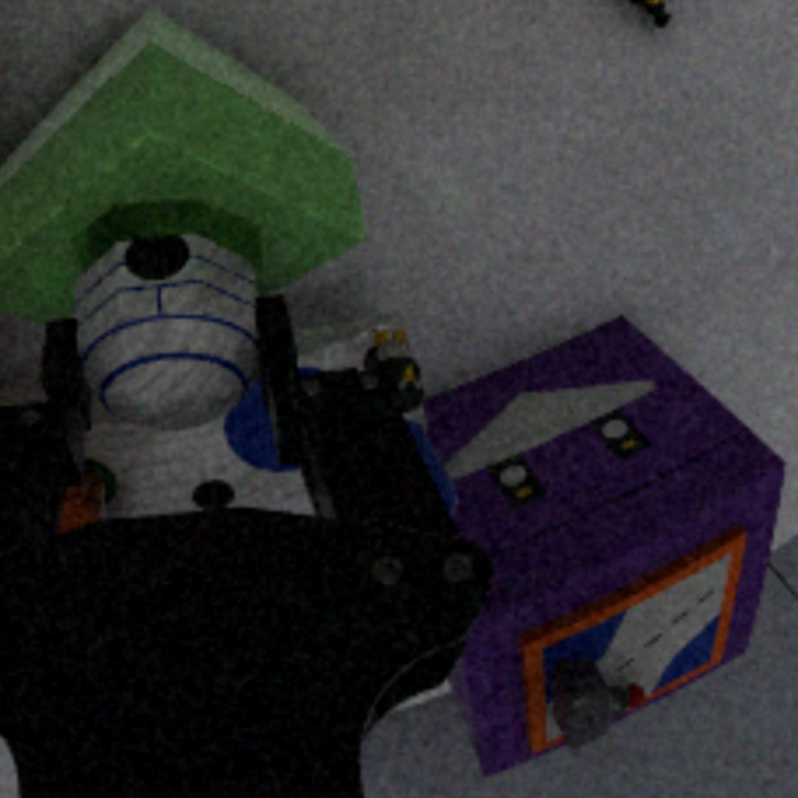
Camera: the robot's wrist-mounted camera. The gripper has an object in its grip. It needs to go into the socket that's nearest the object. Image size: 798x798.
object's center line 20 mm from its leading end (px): (172, 370)
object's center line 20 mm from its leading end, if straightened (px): (168, 378)

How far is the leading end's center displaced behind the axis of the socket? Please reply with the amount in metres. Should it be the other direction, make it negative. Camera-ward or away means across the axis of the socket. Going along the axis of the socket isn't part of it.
0.0019

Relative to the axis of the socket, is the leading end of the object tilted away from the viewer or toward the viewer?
away
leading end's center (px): (167, 294)
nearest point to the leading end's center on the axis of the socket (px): (169, 290)
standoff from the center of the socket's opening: 0.0091 m
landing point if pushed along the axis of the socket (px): (166, 258)
